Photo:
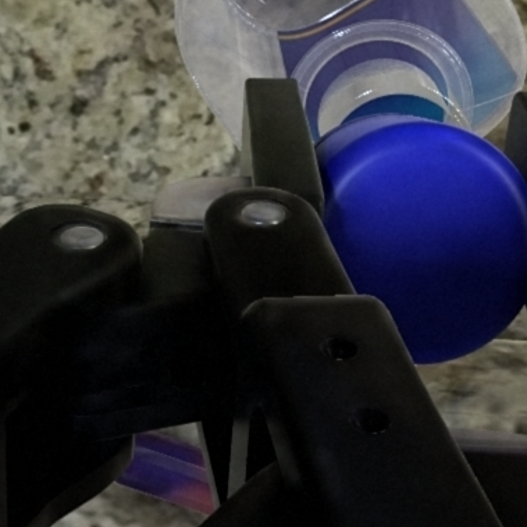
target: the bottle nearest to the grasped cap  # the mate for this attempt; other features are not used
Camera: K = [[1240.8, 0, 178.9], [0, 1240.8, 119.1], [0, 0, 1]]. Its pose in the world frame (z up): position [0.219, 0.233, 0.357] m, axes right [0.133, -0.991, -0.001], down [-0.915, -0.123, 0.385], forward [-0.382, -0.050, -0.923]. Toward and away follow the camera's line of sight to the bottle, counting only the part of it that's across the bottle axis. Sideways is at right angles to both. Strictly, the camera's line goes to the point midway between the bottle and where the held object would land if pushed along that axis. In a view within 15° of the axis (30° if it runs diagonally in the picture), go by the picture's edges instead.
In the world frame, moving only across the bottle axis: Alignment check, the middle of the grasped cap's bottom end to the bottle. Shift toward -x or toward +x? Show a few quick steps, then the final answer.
Move to the right ≈ 4.4 mm, along [0.49, -0.87, 0.00]
Move away from the viewer ≈ 4.4 mm, along [-0.87, -0.49, 0.00]
x: 4.4 × 0.49 + 4.4 × -0.87 = -1.7 mm
Answer: -x

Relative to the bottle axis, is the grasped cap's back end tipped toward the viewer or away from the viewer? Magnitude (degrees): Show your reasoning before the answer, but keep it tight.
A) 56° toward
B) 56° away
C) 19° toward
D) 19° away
Leading end at x=388, y=223
20 mm back along its center line: x=418, y=242
If it were straight, that would be at x=413, y=298
The difference has a component of 46.0 px toward the viewer
At about 7.07 px/mm, that's 46.0 / 7.07 = 6.5 mm
Its back end leans asin(6.5 / 20) = 19° that way, so its leading end points away from the viewer
Answer: C

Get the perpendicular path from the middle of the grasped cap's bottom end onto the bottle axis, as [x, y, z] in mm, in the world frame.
[-1.7, -5.9, 0.0]

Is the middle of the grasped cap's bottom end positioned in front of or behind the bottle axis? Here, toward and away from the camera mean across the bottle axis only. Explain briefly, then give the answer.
Leading end at x=388, y=223, bottle at x=396, y=156
Gap along the axis ≈ 27.8 mm
Pushed straight on, it lands at x=361, y=142
Its miss has a component of 24.7 px toward the viewer
Scale that way ≈ 5.68 px/mm
Offset = 24.7 / 5.68 = 4.3 mm
Answer: in front

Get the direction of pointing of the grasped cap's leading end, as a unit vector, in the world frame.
[-0.35, -0.03, -0.94]

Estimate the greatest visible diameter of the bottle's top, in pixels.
160

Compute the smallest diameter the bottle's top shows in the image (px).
142

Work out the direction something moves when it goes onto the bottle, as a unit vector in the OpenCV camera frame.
[0.00, -0.39, 0.92]

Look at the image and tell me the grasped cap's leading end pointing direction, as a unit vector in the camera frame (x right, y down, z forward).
[-0.01, -0.03, 1.00]

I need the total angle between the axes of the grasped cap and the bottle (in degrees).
21
